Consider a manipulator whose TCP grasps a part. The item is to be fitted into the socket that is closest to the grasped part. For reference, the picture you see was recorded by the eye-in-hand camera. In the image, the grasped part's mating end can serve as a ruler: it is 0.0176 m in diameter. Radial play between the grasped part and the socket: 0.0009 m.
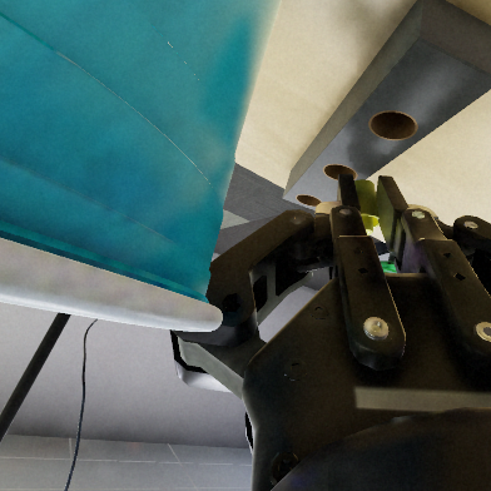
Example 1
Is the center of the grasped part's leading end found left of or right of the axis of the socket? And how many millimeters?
13.7 mm right
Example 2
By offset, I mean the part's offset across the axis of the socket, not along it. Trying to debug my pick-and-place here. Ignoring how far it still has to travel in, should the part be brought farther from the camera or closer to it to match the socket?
Farther
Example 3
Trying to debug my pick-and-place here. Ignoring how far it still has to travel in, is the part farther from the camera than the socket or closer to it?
Closer
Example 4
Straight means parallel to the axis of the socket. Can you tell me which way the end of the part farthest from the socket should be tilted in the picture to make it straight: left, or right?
Left
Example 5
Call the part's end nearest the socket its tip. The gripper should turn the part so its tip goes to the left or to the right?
So the tip goes to the right.
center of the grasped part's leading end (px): [361, 186]
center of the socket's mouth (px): [340, 173]
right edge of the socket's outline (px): [356, 176]
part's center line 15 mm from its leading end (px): [363, 210]
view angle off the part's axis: 58 degrees
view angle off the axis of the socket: 62 degrees
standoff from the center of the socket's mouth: 8.9 mm
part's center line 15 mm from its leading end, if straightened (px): [356, 210]
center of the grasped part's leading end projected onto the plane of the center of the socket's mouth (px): [363, 172]
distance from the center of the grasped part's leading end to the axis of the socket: 15.0 mm
